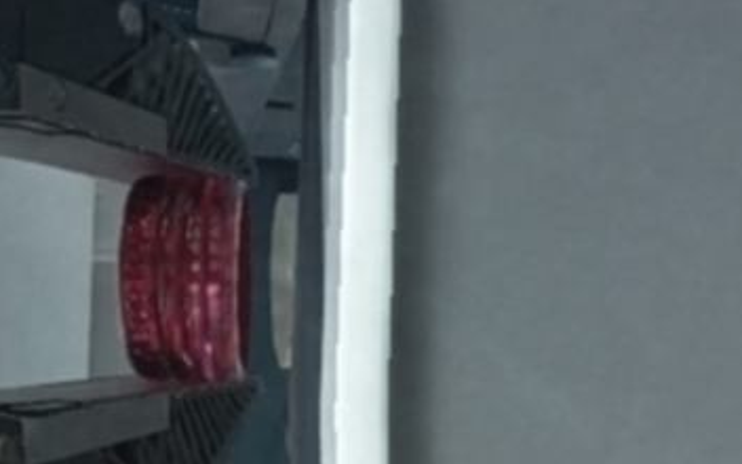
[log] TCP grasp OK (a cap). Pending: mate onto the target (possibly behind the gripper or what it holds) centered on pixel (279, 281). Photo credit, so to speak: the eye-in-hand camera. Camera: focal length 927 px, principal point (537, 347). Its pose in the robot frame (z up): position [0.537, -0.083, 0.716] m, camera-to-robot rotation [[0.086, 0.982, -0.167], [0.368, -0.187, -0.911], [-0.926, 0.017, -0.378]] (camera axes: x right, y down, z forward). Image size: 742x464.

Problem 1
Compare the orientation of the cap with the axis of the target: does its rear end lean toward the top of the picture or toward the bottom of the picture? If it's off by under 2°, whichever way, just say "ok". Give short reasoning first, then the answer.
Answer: Leading end at (246, 280)
10 mm back along its center line: (190, 279)
If it were straight, that would be at (189, 280)
The difference has a component of 0.8 px toward the top of the picture
At about 5.41 px/mm, that's 0.8 / 5.41 = 0.1 mm
Its rear end leans asin(0.1 / 10) = 1° that way, so its leading end points toward the bottom of the picture
Answer: ok
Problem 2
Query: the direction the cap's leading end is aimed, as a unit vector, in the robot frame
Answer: [0.05, 0.14, -0.99]
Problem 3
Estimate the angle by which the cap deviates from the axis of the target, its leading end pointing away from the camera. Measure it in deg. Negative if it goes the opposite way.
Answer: -9
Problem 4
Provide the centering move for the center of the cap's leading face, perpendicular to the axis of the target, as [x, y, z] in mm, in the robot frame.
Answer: [0.0, -0.6, 0.0]
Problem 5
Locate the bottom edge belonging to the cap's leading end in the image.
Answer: (245, 381)
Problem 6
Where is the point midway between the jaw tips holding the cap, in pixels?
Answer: (200, 280)
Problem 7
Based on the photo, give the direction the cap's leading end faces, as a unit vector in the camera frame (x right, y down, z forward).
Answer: [0.97, 0.01, 0.23]
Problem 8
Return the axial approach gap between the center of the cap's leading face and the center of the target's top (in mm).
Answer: 6.2
